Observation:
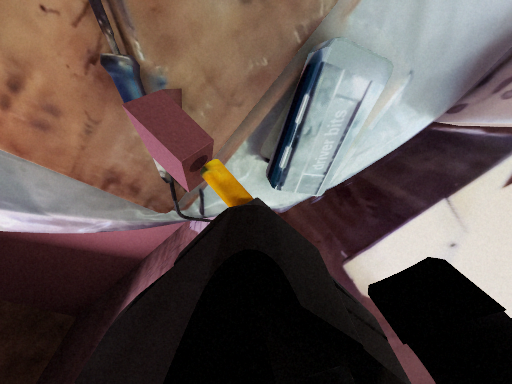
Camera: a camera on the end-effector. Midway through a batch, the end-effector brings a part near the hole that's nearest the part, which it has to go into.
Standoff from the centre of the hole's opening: 5.9 mm
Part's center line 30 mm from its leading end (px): (231, 191)
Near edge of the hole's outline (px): (195, 160)
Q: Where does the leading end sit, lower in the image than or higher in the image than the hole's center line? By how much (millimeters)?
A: Higher, 4.3 mm
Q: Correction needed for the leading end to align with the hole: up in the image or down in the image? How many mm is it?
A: Down, 4.3 mm
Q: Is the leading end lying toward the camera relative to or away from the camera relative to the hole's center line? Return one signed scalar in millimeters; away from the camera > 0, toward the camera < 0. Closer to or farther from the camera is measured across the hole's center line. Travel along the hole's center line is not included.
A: -7.8
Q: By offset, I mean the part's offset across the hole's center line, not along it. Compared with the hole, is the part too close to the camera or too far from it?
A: Too close
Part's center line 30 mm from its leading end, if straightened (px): (233, 190)
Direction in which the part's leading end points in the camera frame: [-0.67, -0.74, 0.08]
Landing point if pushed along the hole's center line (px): (200, 157)
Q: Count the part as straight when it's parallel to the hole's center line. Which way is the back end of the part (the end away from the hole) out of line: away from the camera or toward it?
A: Toward it
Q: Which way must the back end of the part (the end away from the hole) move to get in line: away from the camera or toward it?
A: Away from the camera
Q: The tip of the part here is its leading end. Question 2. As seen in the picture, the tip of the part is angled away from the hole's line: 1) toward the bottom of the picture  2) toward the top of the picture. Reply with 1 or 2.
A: 2
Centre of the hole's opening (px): (198, 163)
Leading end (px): (205, 162)
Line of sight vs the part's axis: 65°
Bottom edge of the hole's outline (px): (190, 172)
